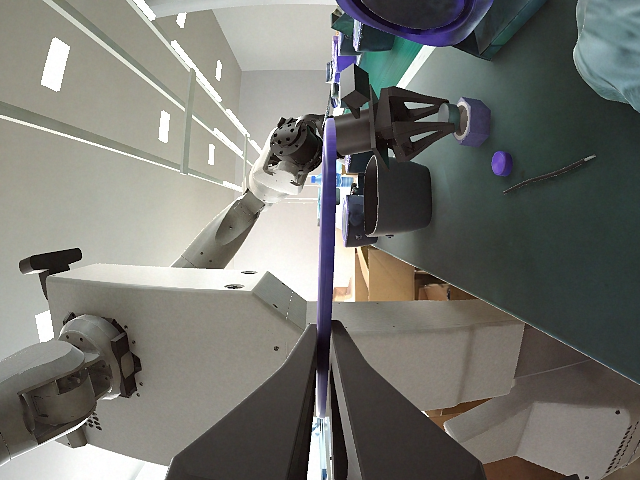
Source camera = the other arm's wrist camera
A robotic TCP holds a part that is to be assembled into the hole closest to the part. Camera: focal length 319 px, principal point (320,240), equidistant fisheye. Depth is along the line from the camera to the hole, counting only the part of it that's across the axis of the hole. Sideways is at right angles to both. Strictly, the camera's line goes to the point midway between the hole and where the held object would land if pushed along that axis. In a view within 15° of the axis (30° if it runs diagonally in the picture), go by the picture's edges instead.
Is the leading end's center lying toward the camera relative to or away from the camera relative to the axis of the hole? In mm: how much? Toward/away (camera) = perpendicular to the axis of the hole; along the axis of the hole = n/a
Can't tell exactly from this view: probably between 11.0 mm away and 24.0 mm away. A closer look or another angle would help.
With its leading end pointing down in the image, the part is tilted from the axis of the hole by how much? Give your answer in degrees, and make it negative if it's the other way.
0
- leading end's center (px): (453,118)
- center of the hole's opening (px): (460,120)
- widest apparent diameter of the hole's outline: 31 px
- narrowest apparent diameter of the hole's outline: 14 px
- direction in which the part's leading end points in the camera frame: [1.00, 0.02, 0.04]
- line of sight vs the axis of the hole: 64 degrees
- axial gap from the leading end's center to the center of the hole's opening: 1.1 mm
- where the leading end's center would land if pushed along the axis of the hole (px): (454,118)
